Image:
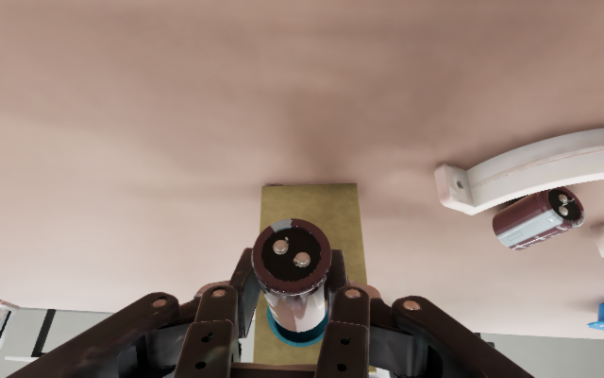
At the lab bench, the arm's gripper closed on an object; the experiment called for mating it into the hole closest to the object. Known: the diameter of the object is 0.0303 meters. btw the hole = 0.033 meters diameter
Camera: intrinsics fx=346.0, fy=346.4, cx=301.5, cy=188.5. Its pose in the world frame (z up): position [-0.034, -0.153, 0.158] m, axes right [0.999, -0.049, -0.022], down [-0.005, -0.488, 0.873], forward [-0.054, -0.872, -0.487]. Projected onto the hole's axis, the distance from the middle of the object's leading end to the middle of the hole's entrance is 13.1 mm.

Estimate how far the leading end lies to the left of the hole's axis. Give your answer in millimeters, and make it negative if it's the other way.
0.1

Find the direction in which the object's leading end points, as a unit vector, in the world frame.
[0.00, -1.00, 0.10]

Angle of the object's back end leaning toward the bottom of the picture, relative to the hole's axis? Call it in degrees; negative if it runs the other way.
-6

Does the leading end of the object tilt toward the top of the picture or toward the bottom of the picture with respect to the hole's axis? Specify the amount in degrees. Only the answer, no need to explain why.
down, 6 deg

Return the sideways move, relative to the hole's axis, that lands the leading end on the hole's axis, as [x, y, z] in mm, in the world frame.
[0.1, 0.0, 1.9]

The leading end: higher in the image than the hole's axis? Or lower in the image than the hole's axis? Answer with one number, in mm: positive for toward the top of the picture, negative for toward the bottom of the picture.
1.9

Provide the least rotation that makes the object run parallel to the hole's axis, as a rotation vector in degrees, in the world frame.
[6, 0, 0]

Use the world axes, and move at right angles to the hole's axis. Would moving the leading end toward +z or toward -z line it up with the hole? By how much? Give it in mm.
+z, 1.9 mm

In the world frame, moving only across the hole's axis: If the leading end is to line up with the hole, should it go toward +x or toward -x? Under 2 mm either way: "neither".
neither
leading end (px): (299, 301)
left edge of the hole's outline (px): (270, 310)
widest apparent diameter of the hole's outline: 63 px
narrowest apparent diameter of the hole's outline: 60 px
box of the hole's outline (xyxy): [270, 279, 330, 342]
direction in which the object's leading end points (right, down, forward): [0.04, 0.57, 0.82]
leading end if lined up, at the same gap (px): (299, 305)
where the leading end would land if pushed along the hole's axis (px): (300, 306)
